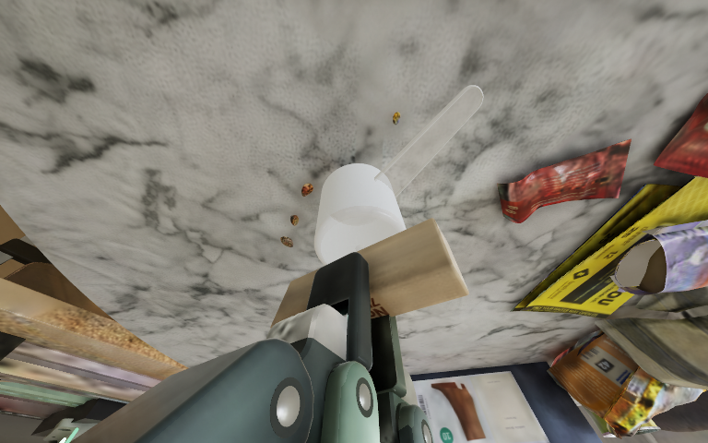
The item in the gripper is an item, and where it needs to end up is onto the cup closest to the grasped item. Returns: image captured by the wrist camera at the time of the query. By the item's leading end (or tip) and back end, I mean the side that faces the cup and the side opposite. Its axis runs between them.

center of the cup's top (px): x=361, y=249
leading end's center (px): x=359, y=264
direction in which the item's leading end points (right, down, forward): [0.10, -0.55, 0.83]
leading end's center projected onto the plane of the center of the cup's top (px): x=358, y=254
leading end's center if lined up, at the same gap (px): x=362, y=259
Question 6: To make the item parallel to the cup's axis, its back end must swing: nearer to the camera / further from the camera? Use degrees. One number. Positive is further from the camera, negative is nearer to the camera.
4
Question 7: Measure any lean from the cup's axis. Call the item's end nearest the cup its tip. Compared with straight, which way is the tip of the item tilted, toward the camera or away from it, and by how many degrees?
Away from the camera, 4°
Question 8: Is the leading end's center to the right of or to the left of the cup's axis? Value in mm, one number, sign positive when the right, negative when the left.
-1.3
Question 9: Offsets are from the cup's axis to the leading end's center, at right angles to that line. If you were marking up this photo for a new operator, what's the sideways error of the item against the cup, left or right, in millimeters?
Left, 1.3 mm
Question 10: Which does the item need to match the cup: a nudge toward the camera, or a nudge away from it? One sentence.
It needs a nudge toward the camera.
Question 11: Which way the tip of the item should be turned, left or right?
It should be turned to the left.
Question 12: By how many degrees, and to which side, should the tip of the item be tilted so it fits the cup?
7° to the left
